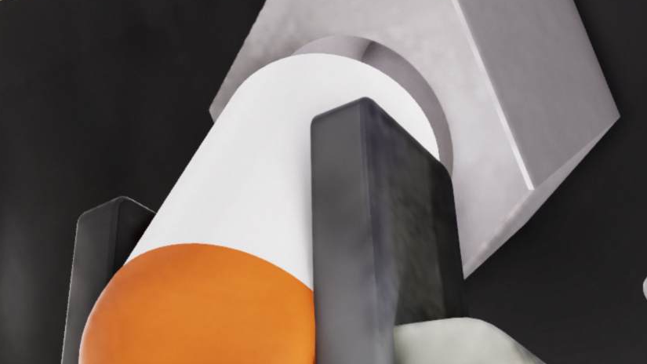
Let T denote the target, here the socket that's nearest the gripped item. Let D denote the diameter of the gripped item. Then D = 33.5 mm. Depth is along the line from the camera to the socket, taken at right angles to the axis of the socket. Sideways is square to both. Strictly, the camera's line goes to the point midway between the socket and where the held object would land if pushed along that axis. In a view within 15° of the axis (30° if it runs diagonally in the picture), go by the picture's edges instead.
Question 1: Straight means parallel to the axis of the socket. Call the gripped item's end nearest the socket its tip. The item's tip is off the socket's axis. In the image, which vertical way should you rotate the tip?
Down
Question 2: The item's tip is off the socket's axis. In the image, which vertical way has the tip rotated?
Up
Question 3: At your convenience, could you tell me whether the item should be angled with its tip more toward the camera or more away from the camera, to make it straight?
Toward
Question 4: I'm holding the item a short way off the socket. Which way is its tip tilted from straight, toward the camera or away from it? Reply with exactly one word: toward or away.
away
